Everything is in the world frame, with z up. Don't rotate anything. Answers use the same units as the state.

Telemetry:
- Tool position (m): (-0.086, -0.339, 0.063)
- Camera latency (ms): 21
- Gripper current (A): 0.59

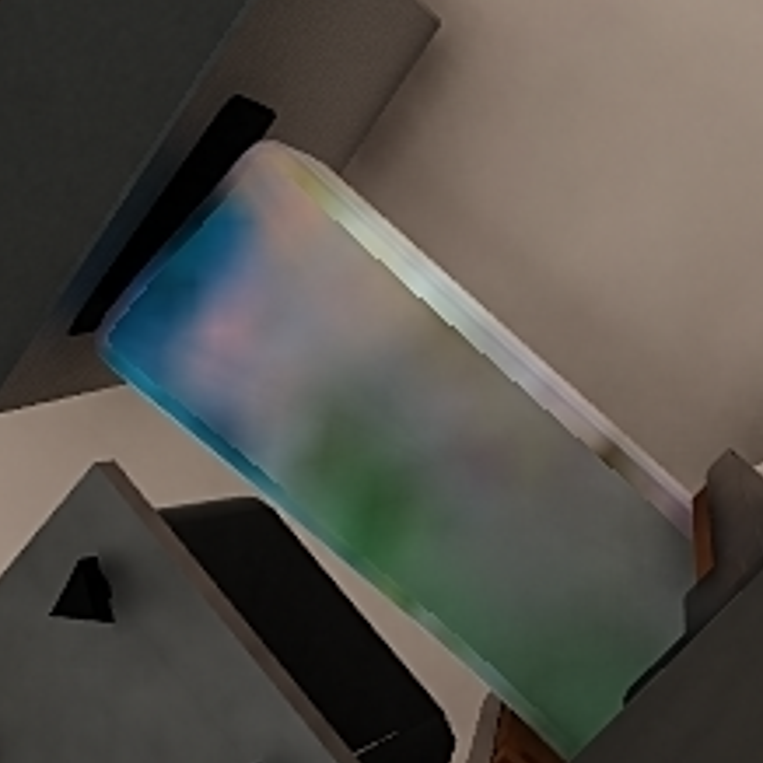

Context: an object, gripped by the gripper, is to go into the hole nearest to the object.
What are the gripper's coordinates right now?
(-0.086, -0.339, 0.063)
